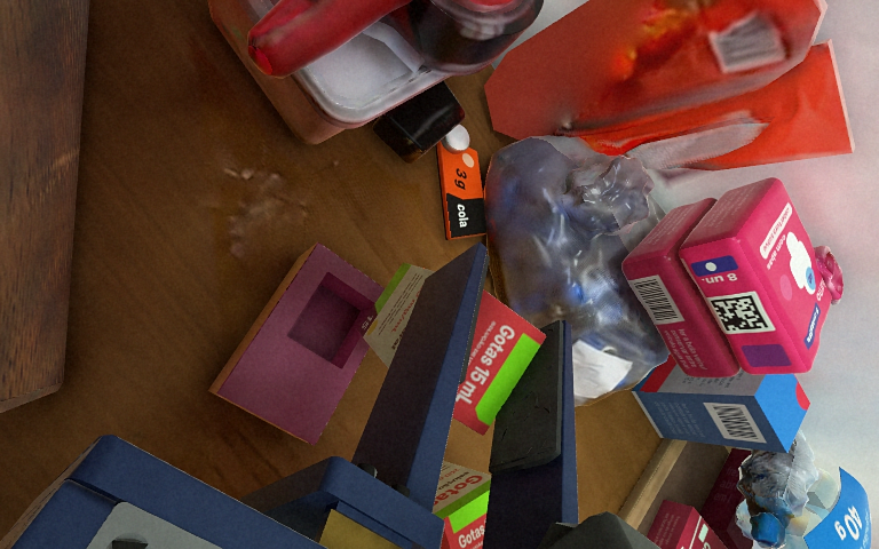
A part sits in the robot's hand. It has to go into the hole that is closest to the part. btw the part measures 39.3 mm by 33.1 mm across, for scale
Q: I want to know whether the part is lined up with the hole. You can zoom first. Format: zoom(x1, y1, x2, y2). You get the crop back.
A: zoom(250, 140, 620, 510)
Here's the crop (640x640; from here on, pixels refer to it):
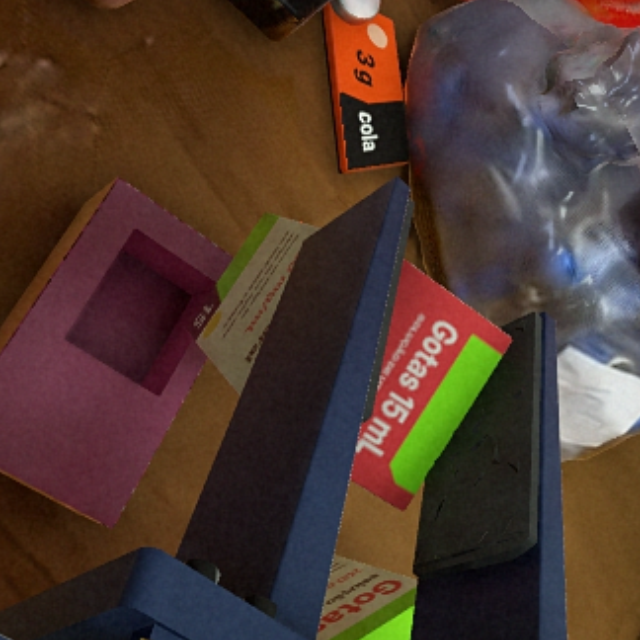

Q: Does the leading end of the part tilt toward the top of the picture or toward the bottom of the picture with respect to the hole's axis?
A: Up

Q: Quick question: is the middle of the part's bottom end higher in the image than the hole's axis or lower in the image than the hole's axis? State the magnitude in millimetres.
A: Lower, 6.4 mm

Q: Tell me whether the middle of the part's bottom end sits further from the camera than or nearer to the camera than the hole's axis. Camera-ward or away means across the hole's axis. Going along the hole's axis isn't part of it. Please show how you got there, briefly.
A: Leading end at [272, 301], hole at [147, 311]
Gap along the axis ≈ 37.6 mm
Pushed straight in, it lands at [221, 313]
Its miss has a component of 71.3 px further from the camera
Scale that way ≈ 3.05 px/mm
Offset = 71.3 / 3.05 = 23.4 mm
Answer: Further

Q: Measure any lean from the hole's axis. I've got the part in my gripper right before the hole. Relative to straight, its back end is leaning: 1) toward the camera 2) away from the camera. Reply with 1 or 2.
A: 1

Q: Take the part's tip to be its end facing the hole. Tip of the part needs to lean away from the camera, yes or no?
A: No

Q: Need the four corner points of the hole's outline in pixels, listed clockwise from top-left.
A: [134, 227], [222, 286], [159, 397], [63, 338]

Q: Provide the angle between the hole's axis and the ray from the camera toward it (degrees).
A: 18°

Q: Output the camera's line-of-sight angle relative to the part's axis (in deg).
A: 18°

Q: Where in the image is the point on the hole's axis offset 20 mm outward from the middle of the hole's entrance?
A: [169, 305]

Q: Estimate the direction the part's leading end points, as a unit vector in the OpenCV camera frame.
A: [-0.32, -0.10, 0.94]

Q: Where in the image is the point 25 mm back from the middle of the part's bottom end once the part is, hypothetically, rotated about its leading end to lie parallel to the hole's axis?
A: [315, 291]

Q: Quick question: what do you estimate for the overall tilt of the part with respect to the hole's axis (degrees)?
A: 19°
